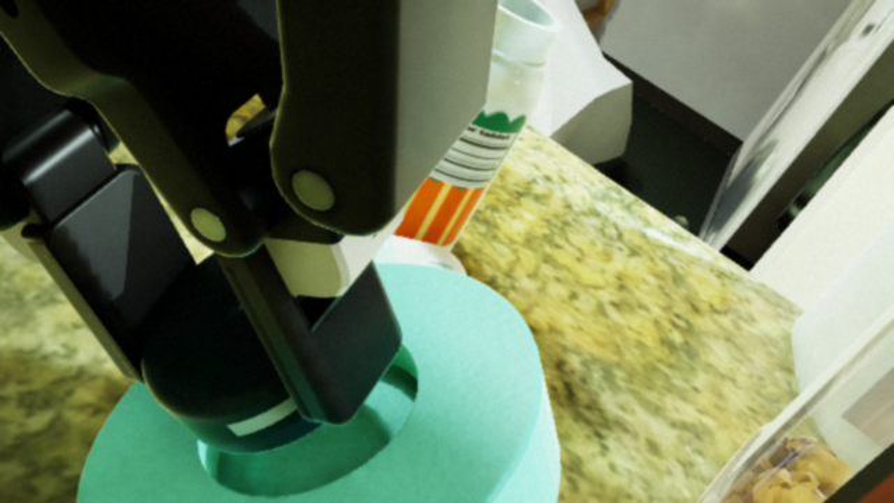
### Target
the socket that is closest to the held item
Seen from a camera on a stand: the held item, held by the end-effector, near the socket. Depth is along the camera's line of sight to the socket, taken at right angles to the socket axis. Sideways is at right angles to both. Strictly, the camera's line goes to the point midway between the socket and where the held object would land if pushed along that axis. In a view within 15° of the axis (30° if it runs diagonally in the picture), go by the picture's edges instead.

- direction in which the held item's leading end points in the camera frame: [0.32, 0.66, 0.68]
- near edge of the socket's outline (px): [343, 476]
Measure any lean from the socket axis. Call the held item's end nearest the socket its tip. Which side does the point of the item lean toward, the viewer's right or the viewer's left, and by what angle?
The viewer's right, 10°
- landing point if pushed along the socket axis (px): [293, 383]
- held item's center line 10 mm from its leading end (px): [253, 323]
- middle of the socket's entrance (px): [307, 402]
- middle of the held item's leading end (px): [280, 355]
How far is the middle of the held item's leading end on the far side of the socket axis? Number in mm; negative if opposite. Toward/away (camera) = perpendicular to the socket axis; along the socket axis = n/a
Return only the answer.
6.8
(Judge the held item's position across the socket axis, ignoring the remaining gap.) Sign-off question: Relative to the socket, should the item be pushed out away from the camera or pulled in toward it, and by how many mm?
In toward the camera, 6.8 mm
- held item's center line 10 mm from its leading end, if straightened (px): [261, 314]
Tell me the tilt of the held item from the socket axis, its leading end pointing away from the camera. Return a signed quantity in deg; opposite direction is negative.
8
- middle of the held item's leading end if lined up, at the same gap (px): [294, 373]
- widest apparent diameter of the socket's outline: 235 px
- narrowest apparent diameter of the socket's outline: 148 px
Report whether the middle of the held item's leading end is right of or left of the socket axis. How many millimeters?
0.9 mm left
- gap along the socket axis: 7.3 mm
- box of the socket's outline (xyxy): [198, 326, 417, 497]
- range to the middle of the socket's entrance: 14.7 cm
